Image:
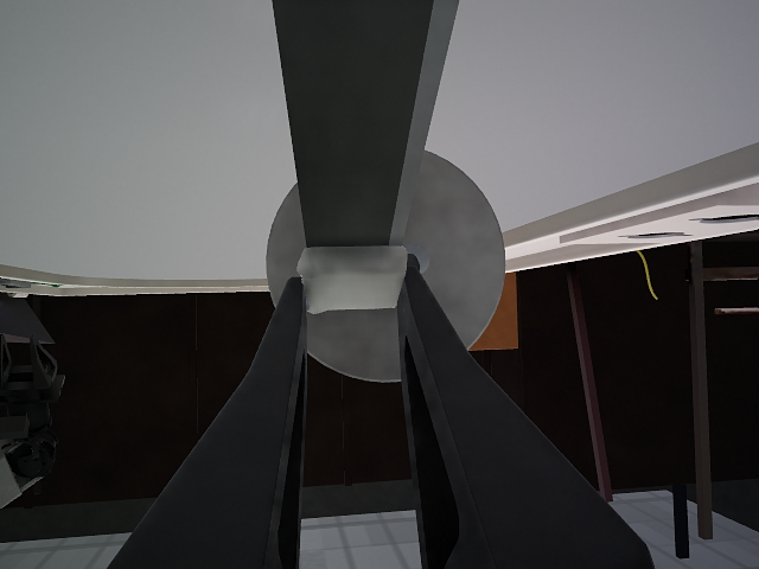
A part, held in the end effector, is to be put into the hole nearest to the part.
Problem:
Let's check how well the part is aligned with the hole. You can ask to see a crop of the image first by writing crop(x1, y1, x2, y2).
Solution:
crop(160, 100, 590, 530)
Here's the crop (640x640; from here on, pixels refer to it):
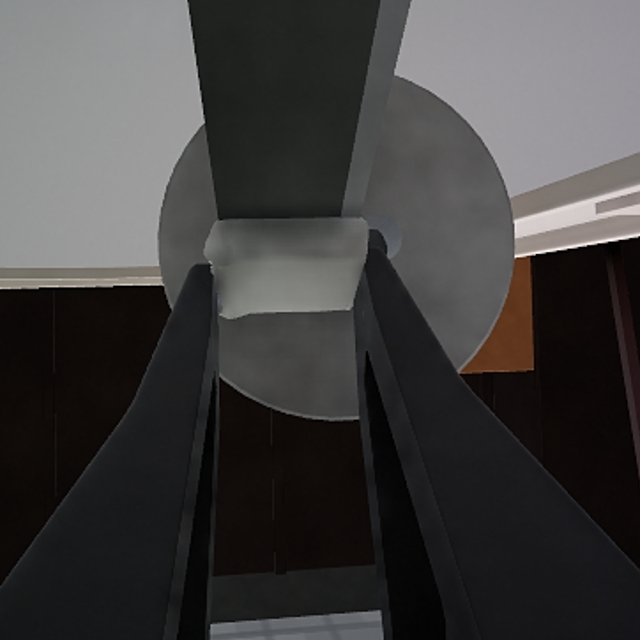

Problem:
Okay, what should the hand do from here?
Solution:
Swing the part's rear end 16° toward the bottom of the picture, pivoting on its leading end. Shift the part 9.4 mm right and 12.1 mm toward the top of the picture. Then push it straight in.

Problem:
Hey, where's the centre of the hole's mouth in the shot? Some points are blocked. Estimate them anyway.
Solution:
(337, 241)

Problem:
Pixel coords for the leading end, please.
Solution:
(287, 299)

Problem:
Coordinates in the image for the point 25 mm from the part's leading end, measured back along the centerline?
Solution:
(290, 244)

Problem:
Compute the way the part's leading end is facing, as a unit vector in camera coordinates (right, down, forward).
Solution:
[-0.06, 0.32, 0.94]

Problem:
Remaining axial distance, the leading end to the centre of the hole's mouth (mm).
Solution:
Unclear from nearly end-on: about 32 to 51 mm. A look from the side would help.

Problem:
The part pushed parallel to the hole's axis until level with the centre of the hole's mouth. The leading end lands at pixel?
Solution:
(289, 302)

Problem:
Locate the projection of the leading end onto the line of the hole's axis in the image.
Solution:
(346, 224)

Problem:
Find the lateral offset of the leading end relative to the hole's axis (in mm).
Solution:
15.4
